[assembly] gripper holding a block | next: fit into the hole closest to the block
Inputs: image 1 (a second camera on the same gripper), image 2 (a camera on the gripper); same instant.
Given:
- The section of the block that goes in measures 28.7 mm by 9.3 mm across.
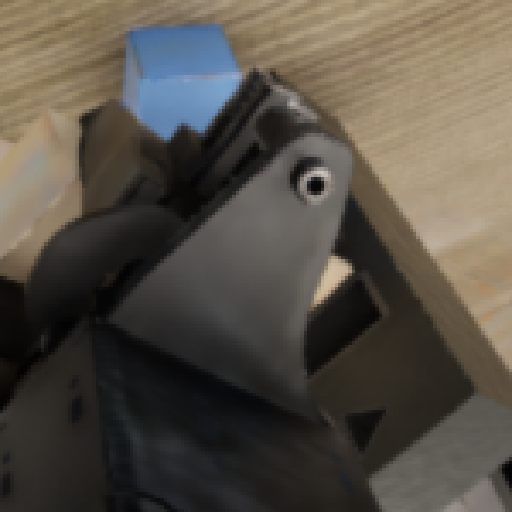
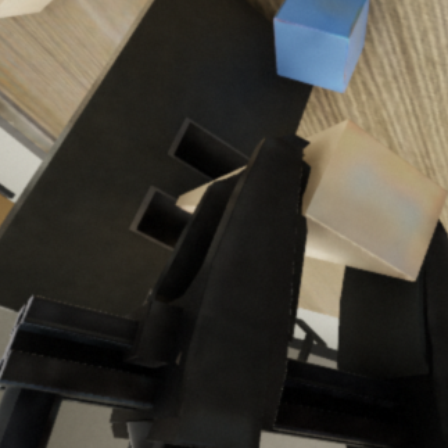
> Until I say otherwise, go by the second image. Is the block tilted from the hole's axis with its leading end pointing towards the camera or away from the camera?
Away
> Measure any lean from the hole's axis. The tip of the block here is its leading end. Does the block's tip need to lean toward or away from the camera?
It needs to lean toward the camera.
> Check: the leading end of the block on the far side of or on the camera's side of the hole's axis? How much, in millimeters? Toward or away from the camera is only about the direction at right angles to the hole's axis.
7.4 mm to the far side
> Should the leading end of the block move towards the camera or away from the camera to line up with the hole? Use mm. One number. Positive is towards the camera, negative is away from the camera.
7.4
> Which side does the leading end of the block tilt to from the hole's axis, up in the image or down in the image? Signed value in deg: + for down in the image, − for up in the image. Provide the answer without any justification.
-3
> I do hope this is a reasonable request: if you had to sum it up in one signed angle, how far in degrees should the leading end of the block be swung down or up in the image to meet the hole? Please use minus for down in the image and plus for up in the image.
-3°
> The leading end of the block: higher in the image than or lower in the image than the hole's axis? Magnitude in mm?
2.6 mm higher
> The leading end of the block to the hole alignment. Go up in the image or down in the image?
Down
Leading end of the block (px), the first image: (312, 304)
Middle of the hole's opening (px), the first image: (320, 339)
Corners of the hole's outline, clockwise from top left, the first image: (263, 359), (359, 276), (382, 316), (281, 400)
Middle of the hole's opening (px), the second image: (189, 232)
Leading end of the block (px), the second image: (212, 219)
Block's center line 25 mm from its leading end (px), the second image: (241, 217)
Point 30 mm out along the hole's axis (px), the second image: (232, 223)
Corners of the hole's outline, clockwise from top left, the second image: (155, 190), (235, 234), (220, 271), (135, 229)
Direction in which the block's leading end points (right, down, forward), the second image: [-0.52, 0.13, 0.85]
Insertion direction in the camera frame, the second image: [-0.62, 0.20, 0.76]
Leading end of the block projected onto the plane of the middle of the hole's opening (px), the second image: (206, 220)
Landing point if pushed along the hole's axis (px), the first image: (324, 311)
